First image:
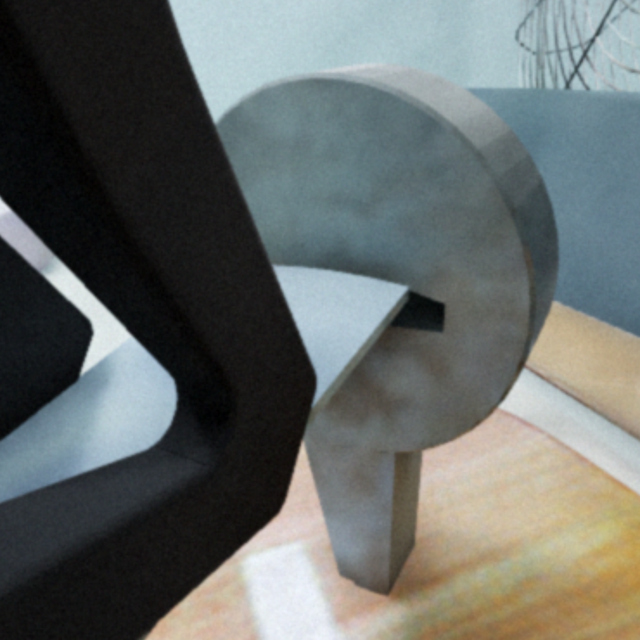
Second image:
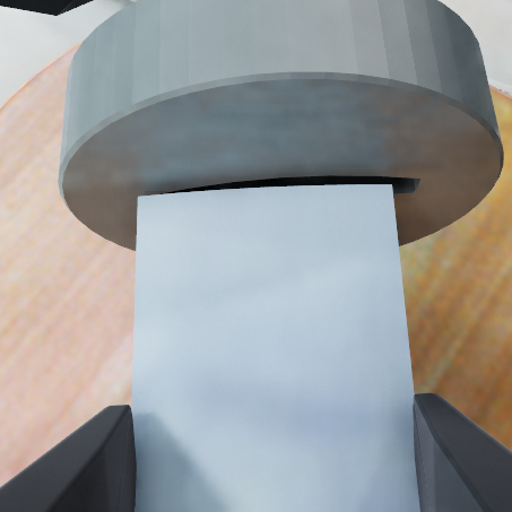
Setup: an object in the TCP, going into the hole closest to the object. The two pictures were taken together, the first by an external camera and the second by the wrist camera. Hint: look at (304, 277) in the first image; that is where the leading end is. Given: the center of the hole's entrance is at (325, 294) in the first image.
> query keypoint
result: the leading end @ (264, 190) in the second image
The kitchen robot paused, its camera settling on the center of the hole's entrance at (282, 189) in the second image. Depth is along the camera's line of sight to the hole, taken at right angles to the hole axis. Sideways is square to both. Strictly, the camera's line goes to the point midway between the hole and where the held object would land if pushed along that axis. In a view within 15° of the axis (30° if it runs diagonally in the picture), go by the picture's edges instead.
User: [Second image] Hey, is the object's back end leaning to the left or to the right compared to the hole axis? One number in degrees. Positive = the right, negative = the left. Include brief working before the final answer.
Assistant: Leading end at (264, 190)
30 mm back along its center line: (274, 439)
If it were straight, that would be at (277, 434)
The difference has a component of 4.5 px to the left
At about 8.47 px/mm, that's 4.5 / 8.47 = 0.5 mm
Its back end leans asin(0.5 / 30) = 1° that way, so its leading end points to the right
=> -1
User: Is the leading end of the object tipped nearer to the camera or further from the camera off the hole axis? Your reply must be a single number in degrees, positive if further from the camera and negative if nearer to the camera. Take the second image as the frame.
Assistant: -9
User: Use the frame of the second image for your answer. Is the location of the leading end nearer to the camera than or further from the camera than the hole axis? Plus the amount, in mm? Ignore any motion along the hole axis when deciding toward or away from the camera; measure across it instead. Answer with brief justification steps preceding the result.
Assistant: The second image: leading end at (264, 190), hole at (282, 189)
The first image: leading end at (304, 277), hole at (325, 294)
Let g be the gap along the axis, d the offset away from the second image's camera, and s the offset to the right in the second image
s ≈ -2.4 mm
In the second image it looks 0.0 mm out along the axis: 0.91 g + 0.41 d = 0.0
In the first image it looks -4.0 mm across the axis (down is positive): 0.8 d + 0.61 s = -4.0
Solving: g = 1.4 mm, d = -3.2 mm
=> 3.2 mm nearer
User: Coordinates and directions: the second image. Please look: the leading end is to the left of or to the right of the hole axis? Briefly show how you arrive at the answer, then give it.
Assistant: Leading end at (264, 190), hole at (282, 189)
Gap along the axis ≈ 1.5 mm
Pushed straight in, it lands at (264, 180)
Its miss has a component of 17.4 px to the left
Scale that way ≈ 7.26 px/mm
Offset = 17.4 / 7.26 = 2.4 mm
=> left
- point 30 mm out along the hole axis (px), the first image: (195, 394)
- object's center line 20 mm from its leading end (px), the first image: (225, 353)
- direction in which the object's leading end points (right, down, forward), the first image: [0.52, -0.59, 0.61]
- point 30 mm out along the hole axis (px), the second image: (297, 425)
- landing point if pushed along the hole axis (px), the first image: (309, 274)
